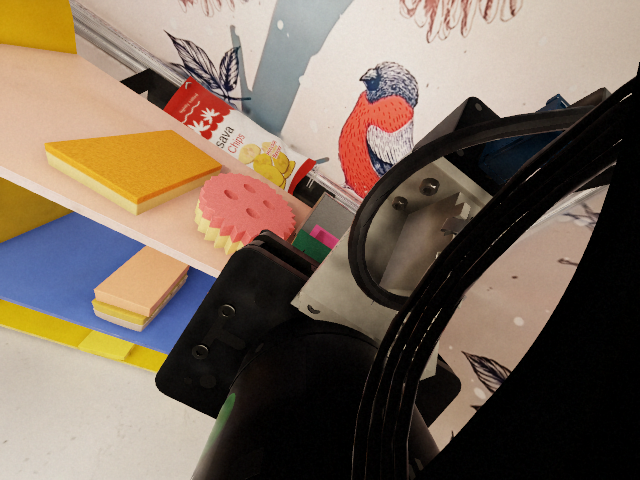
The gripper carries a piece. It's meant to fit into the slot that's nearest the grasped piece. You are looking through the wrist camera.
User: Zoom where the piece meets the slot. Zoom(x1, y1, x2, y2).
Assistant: zoom(210, 190, 370, 350)
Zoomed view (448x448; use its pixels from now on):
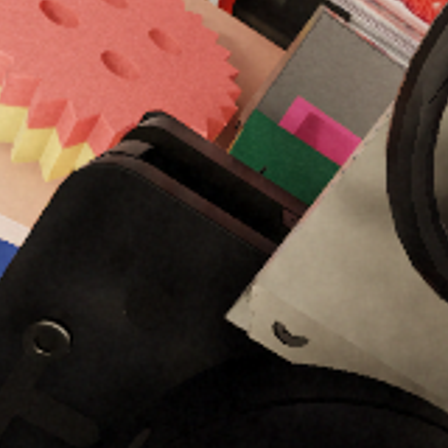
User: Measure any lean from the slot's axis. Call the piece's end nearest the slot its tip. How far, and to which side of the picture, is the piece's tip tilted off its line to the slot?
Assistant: 3° to the right
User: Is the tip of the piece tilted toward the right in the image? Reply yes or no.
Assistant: yes
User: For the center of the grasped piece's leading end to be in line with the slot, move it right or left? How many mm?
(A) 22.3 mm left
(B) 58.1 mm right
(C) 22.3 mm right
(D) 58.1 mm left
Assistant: C
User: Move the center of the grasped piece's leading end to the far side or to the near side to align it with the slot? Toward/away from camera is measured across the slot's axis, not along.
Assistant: far side
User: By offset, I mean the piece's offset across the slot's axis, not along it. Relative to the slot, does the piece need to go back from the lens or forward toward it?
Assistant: Back from the lens, 6.0 mm.
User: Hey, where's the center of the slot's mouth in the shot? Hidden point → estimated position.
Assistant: (358, 173)
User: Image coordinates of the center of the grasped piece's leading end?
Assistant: (307, 169)
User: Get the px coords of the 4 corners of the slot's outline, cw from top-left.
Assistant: (310, 110), (434, 195), (403, 232), (280, 150)
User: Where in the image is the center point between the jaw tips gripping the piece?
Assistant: (287, 259)
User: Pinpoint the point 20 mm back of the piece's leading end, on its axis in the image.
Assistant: (304, 187)
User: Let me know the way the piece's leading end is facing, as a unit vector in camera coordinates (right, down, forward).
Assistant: [0.05, -0.31, 0.95]
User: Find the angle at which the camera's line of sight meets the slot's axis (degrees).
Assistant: 23
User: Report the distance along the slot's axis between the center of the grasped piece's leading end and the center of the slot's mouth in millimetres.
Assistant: Can't tell exactly at this size: probably 0 to 22 mm. A closer look would help.
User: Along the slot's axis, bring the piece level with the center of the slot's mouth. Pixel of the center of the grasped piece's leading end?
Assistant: (307, 168)
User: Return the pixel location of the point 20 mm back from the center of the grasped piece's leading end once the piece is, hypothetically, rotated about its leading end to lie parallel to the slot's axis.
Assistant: (307, 187)
